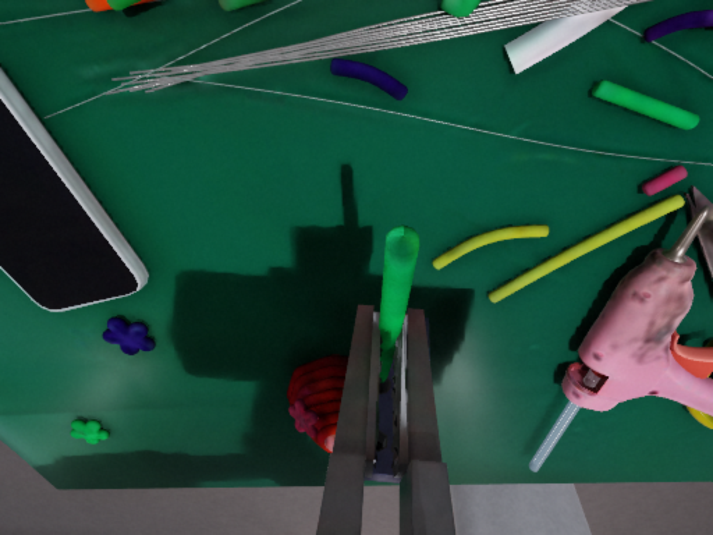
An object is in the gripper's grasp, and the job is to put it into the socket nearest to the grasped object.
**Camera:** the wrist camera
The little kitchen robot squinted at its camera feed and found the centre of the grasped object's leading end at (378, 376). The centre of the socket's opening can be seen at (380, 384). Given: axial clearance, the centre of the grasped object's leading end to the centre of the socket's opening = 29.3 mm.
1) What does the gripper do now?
Tilt the object's rear end 2.0 degrees further from the camera, pivoting on its leading end. Move the object 0.2 cm to the right and 0.6 cm further from the camera. Then guide it straight in.
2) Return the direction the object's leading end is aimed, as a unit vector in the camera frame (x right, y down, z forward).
[0.00, 0.51, 0.86]
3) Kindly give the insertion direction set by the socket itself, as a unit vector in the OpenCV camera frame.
[-0.01, 0.54, 0.84]
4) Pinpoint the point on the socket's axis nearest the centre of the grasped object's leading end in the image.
(385, 362)
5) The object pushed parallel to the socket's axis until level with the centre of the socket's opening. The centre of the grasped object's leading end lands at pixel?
(374, 396)
